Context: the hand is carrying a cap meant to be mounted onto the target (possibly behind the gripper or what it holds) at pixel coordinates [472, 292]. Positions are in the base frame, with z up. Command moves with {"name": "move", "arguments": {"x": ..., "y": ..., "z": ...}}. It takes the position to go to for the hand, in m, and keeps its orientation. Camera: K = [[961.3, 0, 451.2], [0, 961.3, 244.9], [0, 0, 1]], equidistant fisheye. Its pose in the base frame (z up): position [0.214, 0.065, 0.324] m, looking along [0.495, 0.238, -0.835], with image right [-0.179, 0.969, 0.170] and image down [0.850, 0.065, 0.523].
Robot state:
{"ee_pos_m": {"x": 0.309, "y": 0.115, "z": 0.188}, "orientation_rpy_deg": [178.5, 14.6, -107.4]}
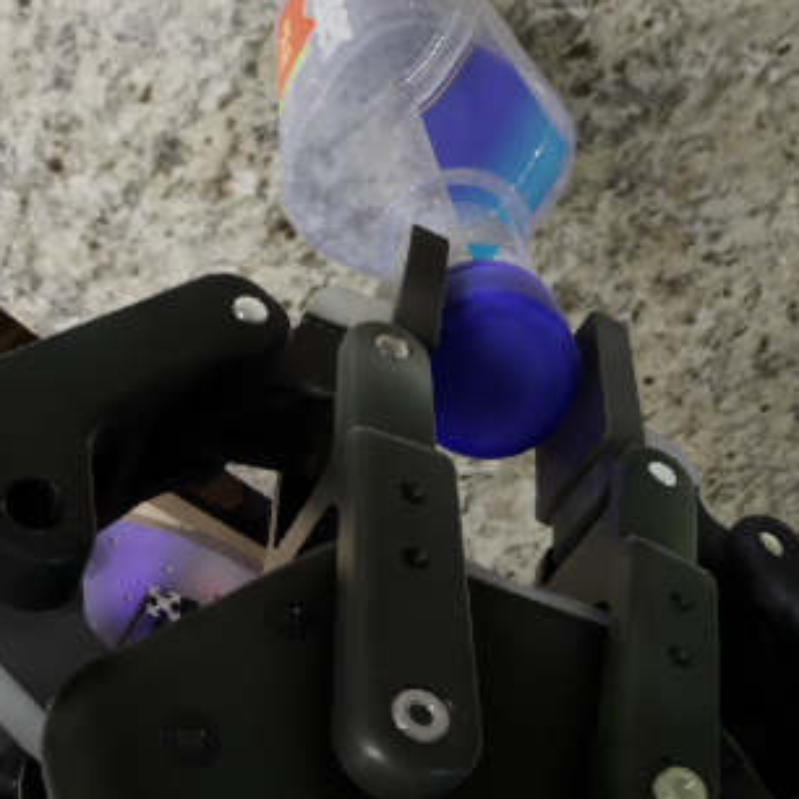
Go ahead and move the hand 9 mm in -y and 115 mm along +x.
{"name": "move", "arguments": {"x": 0.424, "y": 0.106, "z": 0.188}}

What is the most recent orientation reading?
[178.5, 14.6, -107.4]
